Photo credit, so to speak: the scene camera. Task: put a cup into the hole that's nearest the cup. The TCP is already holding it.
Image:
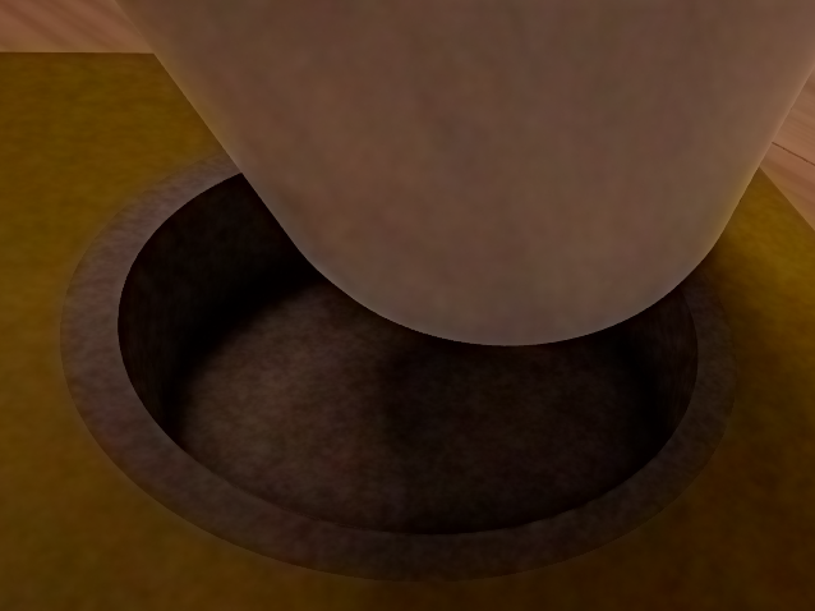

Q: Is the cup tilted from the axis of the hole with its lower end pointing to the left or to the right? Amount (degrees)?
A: right, 8°
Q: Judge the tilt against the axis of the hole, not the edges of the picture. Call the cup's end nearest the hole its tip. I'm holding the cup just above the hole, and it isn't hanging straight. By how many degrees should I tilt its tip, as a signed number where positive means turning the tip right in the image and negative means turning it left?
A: -8°
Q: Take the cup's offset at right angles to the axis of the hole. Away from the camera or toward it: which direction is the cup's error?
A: Away from the camera.
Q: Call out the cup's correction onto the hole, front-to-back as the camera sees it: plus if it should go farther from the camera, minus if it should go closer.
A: -19.5 mm
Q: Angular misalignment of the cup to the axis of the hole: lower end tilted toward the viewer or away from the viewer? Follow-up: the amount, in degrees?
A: away, 15°
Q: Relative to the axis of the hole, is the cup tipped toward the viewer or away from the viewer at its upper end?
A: toward
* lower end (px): (509, 153)
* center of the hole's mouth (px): (434, 301)
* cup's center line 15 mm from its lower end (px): (503, 51)
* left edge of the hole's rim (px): (131, 265)
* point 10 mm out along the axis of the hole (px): (436, 234)
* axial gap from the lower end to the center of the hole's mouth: 10.1 mm
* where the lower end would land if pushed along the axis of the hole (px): (502, 218)
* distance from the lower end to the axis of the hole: 21.2 mm
